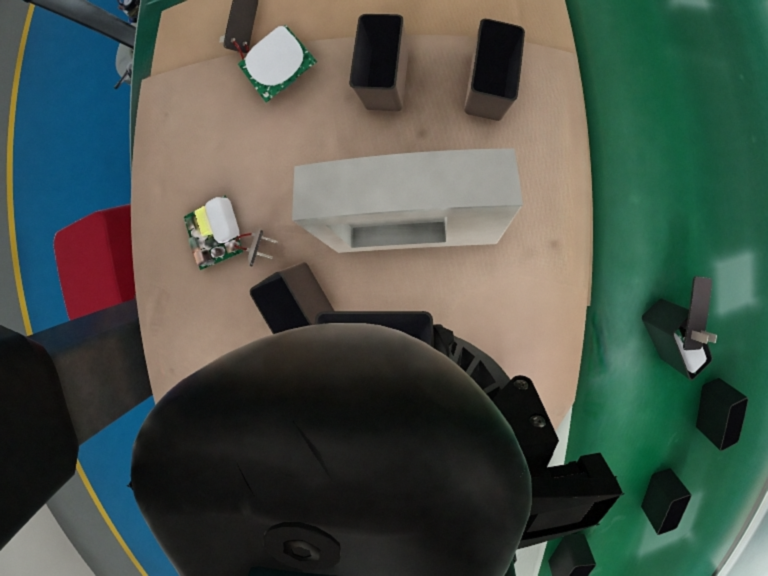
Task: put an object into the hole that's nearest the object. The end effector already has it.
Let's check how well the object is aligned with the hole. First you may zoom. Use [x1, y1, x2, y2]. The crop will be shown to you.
[200, 90, 520, 410]
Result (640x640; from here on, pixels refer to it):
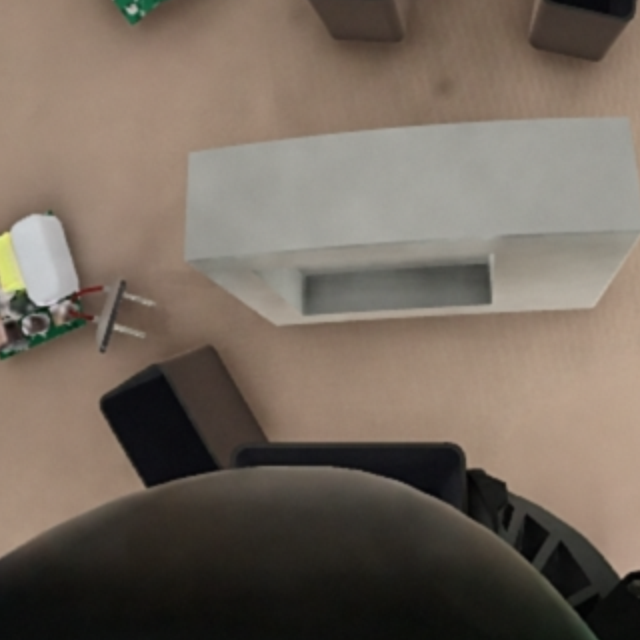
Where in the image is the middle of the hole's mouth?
x=385, y=288
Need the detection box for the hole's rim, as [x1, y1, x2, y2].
[251, 253, 494, 315]
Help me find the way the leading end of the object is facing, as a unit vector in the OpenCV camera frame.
[0.00, -0.95, 0.32]
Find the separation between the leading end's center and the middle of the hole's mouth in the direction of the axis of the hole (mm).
48.9 mm
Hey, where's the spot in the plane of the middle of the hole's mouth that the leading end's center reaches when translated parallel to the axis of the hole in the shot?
x=345, y=285
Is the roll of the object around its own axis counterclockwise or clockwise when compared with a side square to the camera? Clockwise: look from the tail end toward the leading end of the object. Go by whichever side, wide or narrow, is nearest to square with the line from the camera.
counterclockwise
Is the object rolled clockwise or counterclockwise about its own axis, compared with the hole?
clockwise
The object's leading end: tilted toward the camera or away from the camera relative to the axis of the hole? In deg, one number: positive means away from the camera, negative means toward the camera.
12.3
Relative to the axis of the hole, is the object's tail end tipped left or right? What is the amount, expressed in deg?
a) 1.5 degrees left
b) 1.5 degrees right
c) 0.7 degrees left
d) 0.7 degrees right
a
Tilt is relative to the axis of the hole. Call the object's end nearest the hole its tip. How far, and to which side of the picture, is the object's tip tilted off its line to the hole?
1.5° to the right
